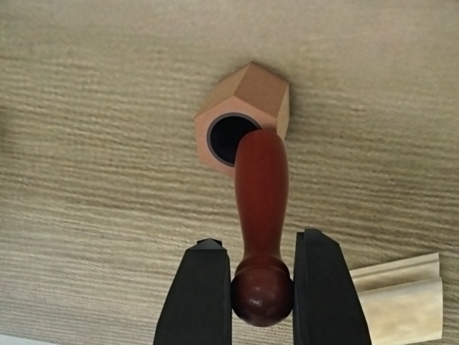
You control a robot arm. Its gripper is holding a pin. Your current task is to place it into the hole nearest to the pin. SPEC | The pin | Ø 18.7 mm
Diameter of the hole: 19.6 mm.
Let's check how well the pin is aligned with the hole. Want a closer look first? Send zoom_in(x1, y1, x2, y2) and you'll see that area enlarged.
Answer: zoom_in(140, 90, 350, 300)
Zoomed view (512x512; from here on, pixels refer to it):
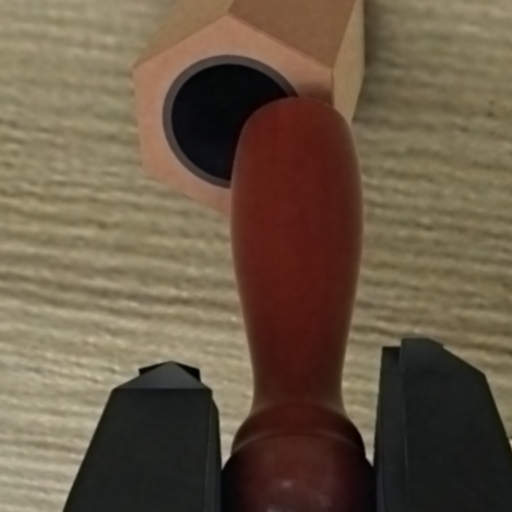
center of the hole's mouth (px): (233, 123)
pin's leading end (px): (296, 139)
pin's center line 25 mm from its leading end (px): (296, 256)
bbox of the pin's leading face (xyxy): [239, 93, 353, 183]
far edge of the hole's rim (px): (213, 176)
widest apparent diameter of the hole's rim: 128 px
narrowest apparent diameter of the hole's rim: 114 px
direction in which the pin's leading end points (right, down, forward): [0.04, -0.66, 0.75]
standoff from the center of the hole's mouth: 3.8 mm
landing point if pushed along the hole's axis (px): (300, 129)
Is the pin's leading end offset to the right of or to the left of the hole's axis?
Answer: right
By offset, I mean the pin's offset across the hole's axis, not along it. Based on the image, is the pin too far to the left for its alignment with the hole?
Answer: No
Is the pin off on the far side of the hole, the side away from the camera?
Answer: No
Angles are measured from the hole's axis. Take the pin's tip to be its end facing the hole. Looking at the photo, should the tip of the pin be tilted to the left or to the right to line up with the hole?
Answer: To the right.
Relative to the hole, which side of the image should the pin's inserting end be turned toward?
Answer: Right
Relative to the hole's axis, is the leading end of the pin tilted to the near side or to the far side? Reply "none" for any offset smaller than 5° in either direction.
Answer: near side
